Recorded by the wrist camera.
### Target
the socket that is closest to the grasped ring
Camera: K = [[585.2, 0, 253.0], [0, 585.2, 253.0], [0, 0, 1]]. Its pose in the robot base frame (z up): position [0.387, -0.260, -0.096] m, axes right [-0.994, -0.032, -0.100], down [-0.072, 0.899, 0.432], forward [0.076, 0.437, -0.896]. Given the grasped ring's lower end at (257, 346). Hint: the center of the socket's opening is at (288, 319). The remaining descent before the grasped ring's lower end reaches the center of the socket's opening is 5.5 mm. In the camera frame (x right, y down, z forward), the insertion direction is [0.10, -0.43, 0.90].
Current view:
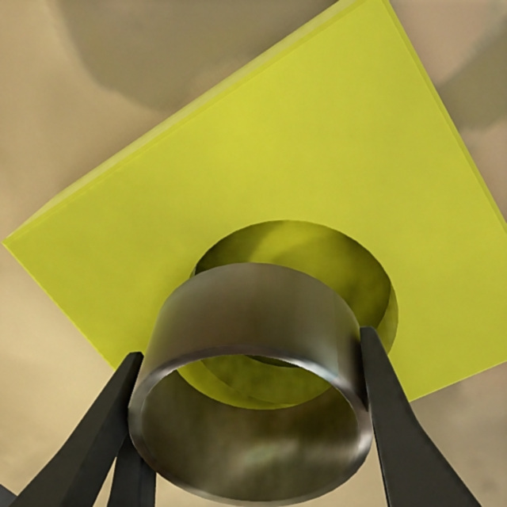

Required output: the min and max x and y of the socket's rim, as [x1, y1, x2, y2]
[182, 220, 398, 404]
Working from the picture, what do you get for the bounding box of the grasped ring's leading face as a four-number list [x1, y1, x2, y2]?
[154, 261, 361, 416]
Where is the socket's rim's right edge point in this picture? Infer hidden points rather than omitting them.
(396, 333)
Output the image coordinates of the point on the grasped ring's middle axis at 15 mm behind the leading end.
(253, 388)
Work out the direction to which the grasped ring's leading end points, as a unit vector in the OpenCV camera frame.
[0.07, -0.56, 0.83]
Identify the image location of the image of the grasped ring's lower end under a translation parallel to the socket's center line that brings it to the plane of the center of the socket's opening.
(259, 335)
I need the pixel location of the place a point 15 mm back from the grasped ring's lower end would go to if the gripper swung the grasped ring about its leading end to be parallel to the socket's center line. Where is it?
(251, 381)
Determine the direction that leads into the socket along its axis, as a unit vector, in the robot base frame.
[0.00, 0.00, -1.00]
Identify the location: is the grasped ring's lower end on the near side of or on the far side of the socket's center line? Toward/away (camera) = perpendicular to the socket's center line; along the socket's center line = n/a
Far side
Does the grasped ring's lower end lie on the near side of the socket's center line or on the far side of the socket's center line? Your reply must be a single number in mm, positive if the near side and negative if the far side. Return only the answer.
-6.3
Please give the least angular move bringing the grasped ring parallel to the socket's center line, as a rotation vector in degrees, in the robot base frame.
[8, 2, 0]
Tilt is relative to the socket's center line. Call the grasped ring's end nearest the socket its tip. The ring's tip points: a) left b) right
a
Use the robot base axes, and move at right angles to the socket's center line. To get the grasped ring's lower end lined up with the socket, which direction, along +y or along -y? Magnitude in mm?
5.8 mm -y
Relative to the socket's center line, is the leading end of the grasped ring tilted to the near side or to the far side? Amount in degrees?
8 degrees to the near side
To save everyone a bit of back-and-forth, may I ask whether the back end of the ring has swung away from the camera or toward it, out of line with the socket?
Away
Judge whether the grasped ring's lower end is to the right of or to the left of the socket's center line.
Left
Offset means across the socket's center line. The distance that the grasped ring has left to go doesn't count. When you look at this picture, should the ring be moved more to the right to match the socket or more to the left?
right
